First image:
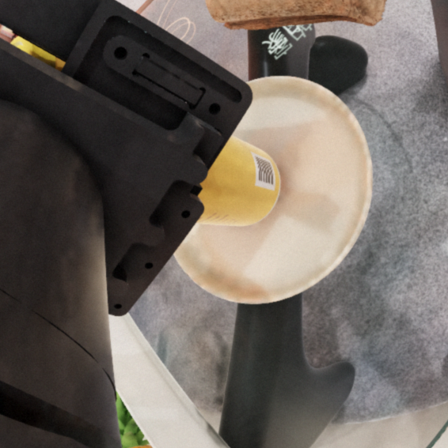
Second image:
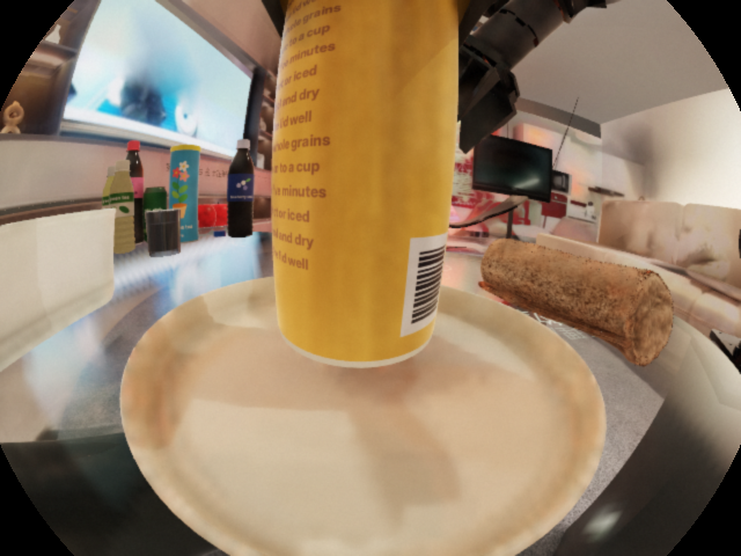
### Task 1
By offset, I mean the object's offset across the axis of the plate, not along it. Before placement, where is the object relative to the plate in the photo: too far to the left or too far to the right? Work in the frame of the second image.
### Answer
It's too far to the left.

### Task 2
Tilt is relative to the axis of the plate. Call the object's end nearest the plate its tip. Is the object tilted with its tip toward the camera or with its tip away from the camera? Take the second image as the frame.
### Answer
It's tilted 5° with its tip away from the camera.

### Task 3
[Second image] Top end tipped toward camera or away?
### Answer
toward
